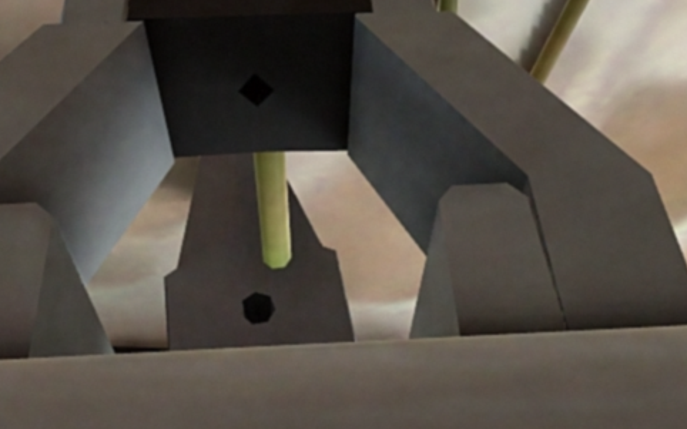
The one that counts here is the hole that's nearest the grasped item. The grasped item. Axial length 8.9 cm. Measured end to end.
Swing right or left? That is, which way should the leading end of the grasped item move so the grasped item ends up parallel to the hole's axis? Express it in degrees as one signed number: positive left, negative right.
1
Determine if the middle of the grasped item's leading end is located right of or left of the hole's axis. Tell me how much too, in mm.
3 mm right
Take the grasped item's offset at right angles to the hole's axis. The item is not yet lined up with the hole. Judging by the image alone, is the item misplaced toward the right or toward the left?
Toward the right
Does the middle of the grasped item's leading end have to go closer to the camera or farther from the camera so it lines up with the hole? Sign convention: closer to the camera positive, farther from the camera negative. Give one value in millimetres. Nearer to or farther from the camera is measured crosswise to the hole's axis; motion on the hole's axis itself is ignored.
3
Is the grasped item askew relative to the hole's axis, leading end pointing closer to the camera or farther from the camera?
closer
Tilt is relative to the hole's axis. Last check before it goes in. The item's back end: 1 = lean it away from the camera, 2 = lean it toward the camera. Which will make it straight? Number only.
2
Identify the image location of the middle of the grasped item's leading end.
(276, 257)
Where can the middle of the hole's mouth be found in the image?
(257, 308)
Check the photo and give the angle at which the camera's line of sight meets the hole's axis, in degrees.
26
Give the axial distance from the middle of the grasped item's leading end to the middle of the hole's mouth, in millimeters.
10
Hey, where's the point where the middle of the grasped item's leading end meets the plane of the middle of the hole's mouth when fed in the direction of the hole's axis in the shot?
(278, 289)
